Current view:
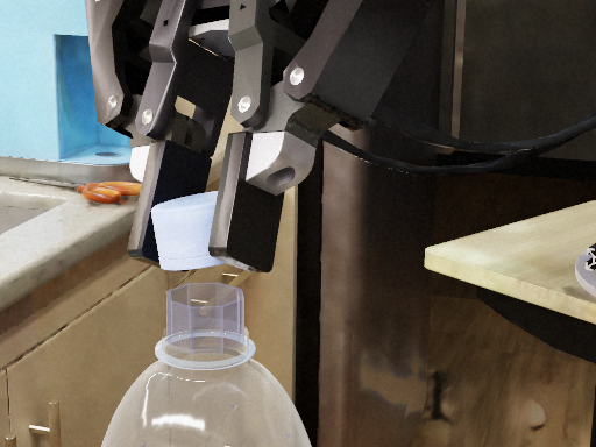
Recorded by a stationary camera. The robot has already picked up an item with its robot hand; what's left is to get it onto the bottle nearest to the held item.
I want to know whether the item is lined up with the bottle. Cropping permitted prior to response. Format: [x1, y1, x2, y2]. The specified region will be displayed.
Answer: [120, 170, 290, 340]
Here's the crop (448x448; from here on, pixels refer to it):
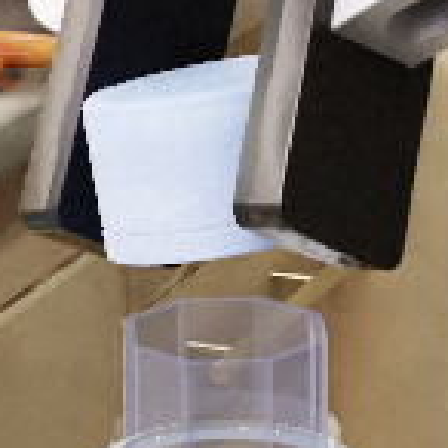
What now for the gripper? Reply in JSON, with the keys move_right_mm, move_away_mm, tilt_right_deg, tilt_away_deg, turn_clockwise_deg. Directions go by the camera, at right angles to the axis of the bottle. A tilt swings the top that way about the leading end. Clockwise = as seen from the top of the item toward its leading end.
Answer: {"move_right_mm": -1.6, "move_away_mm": -5.7, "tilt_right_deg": 10, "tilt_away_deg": -8, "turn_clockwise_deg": 0}
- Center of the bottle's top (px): (224, 329)
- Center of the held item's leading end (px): (237, 233)
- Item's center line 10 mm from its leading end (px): (221, 148)
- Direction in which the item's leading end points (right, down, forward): [0.17, 0.97, 0.15]
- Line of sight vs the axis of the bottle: 70.7 degrees
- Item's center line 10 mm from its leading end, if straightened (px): (236, 149)
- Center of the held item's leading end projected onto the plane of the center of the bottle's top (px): (237, 312)
